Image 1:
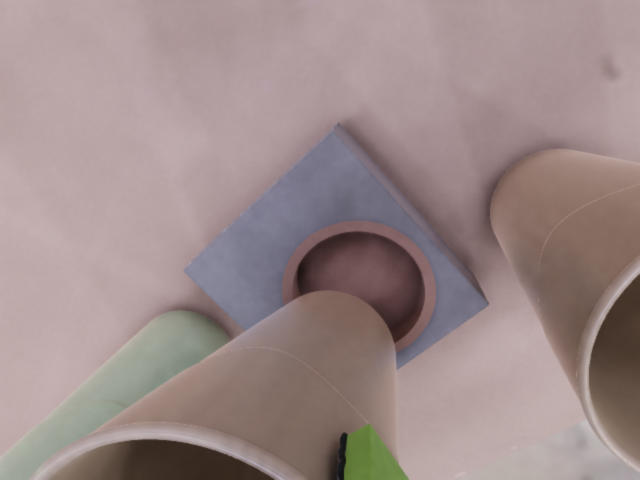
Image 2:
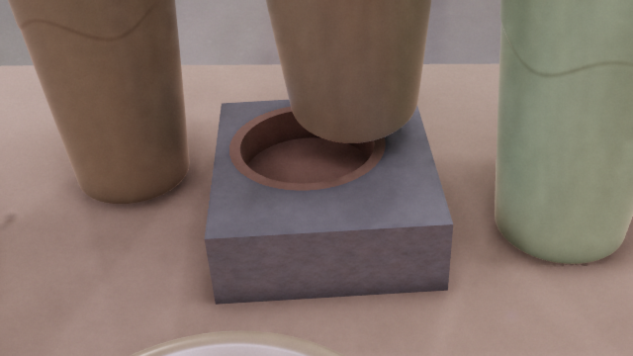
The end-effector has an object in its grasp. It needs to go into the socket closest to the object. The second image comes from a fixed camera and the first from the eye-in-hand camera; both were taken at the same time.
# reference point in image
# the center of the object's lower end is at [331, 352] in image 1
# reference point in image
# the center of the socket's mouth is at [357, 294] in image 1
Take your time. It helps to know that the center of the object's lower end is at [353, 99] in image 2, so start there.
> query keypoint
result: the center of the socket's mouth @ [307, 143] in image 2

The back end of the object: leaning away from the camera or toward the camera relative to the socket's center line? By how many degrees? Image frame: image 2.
12° toward
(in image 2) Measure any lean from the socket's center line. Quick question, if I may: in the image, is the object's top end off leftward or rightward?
It is off 2° leftward.
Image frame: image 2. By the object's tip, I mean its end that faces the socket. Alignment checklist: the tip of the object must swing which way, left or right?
left
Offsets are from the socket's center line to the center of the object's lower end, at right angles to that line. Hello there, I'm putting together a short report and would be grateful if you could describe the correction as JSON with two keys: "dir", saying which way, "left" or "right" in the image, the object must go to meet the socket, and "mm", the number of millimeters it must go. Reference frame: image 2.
{"dir": "left", "mm": 25}
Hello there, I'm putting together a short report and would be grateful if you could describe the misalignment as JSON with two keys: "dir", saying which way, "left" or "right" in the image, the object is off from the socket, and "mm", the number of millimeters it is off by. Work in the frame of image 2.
{"dir": "right", "mm": 25}
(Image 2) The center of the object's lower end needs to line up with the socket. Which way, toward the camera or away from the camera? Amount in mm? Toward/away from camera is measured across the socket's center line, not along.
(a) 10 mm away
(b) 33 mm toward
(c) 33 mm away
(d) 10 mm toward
d
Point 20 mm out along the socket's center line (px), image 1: [356, 311]
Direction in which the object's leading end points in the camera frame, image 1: [0.21, -0.14, 0.97]
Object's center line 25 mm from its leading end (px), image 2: [352, 62]
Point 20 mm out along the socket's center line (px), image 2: [305, 111]
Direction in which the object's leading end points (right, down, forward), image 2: [0.07, 0.67, 0.74]
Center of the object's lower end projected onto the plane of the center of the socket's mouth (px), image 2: [354, 132]
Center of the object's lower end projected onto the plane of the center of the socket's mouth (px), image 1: [333, 333]
